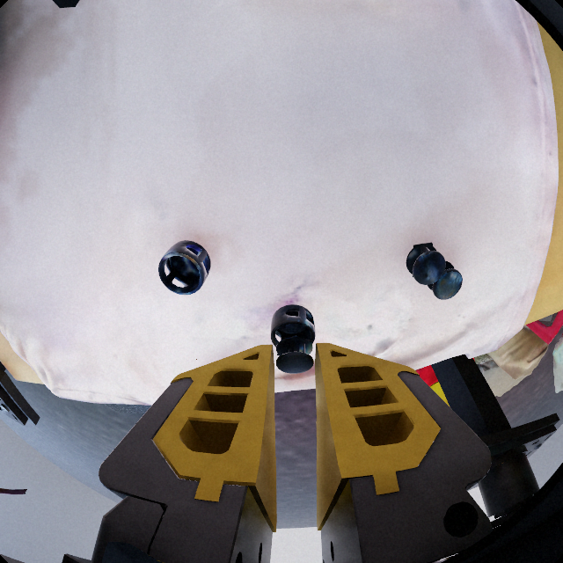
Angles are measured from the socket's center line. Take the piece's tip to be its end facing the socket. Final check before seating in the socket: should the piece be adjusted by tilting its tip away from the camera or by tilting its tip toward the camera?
It should be adjusted by tilting its tip 12° away from the camera.
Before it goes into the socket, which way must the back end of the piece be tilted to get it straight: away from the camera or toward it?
The back end must be tilted 12° toward the camera.
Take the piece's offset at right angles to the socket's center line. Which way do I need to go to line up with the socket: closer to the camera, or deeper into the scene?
Closer to the camera.
